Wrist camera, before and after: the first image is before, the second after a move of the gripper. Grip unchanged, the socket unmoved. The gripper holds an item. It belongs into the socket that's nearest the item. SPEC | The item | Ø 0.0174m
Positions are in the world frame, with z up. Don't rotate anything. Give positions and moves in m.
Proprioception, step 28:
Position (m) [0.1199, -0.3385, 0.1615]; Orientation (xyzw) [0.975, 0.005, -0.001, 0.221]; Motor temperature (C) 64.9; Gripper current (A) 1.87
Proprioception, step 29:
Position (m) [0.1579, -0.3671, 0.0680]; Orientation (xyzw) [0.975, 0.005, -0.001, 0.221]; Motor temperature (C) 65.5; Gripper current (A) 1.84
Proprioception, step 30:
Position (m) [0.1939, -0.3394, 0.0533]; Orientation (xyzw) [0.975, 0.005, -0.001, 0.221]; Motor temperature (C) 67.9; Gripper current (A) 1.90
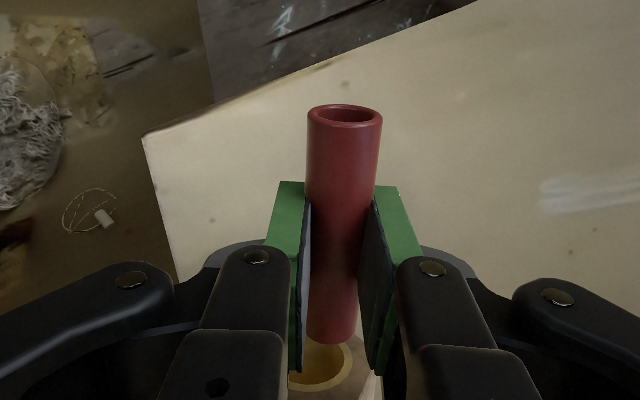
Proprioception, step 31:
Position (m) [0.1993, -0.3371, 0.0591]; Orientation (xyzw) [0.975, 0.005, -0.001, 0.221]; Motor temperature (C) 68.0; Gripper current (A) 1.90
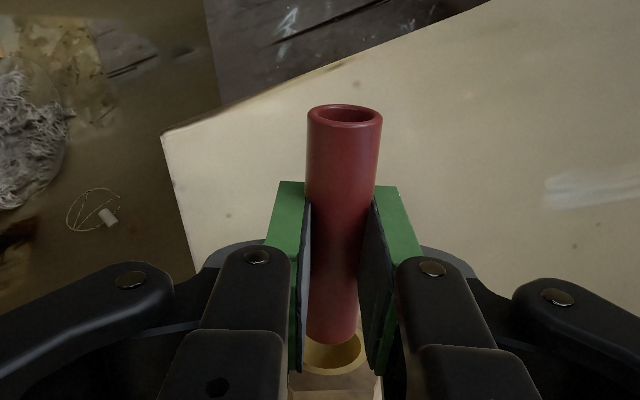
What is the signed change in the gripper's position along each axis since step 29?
[0.0414, 0.0300, -0.0089]

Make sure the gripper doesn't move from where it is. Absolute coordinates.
[0.1993, -0.3371, 0.0591]
